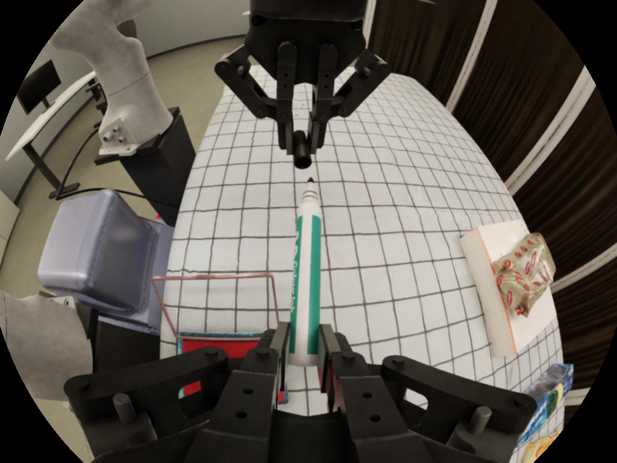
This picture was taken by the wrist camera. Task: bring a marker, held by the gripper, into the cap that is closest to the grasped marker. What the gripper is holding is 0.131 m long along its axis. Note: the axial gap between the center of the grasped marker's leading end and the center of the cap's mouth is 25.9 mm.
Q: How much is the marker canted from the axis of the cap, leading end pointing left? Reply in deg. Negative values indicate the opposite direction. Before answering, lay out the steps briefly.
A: Leading end at (310, 177)
50 mm back along its center line: (308, 233)
If it were straight, that would be at (319, 233)
The difference has a component of 11.2 px left
At about 1.54 px/mm, that's 11.2 / 1.54 = 7.3 mm
Its back end leans asin(7.3 / 50) = 8° that way, so its leading end points right
Answer: -8
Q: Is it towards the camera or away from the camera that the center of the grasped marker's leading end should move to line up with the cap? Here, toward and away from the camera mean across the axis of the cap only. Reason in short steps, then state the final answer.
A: Leading end at (310, 177), cap at (302, 163)
Gap along the axis ≈ 25.9 mm
Pushed straight in, it lands at (307, 156)
Its miss has a component of 6.1 px towards the camera
Scale that way ≈ 0.85 px/mm
Offset = 6.1 / 0.85 = 7.2 mm
Answer: Away
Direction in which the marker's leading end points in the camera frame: [0.04, -0.86, 0.51]
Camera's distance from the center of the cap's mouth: 19.8 cm
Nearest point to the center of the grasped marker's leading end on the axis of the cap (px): (306, 184)
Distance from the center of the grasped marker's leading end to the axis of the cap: 8.5 mm
